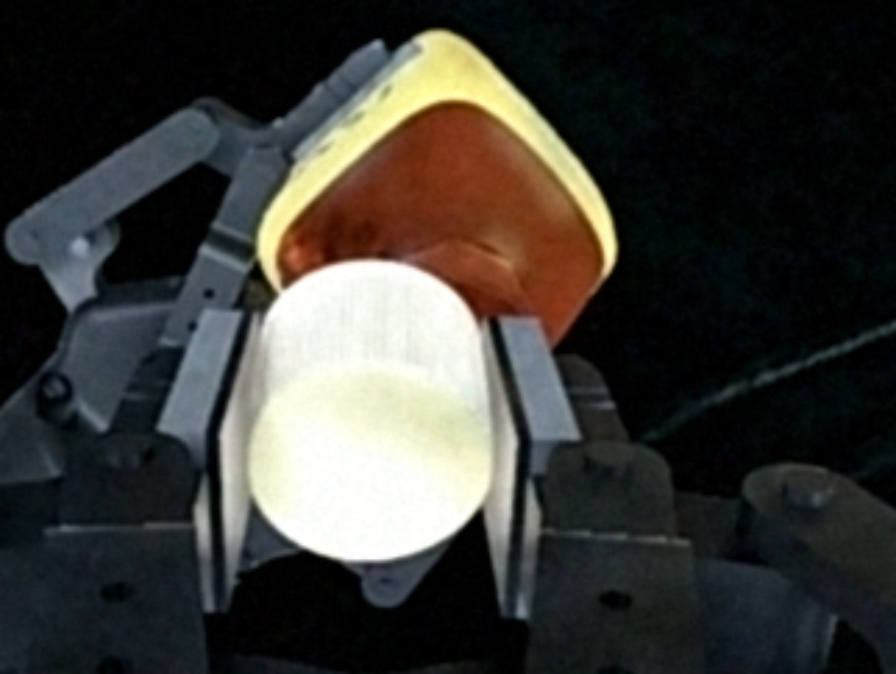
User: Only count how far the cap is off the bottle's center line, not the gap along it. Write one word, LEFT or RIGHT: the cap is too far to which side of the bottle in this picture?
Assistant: LEFT
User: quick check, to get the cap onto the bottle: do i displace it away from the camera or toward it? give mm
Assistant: away from the camera, 3.5 mm
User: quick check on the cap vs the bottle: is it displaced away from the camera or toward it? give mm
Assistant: toward the camera, 3.5 mm
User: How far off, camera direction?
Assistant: 3.5 mm too close to the camera.
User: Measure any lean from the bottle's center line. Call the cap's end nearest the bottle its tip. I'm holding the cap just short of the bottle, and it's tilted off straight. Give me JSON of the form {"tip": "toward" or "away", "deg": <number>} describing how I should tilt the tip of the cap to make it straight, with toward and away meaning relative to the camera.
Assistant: {"tip": "away", "deg": 13.0}
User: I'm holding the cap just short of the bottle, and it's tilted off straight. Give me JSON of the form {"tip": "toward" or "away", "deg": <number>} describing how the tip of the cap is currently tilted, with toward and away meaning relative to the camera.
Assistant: {"tip": "toward", "deg": 13.0}
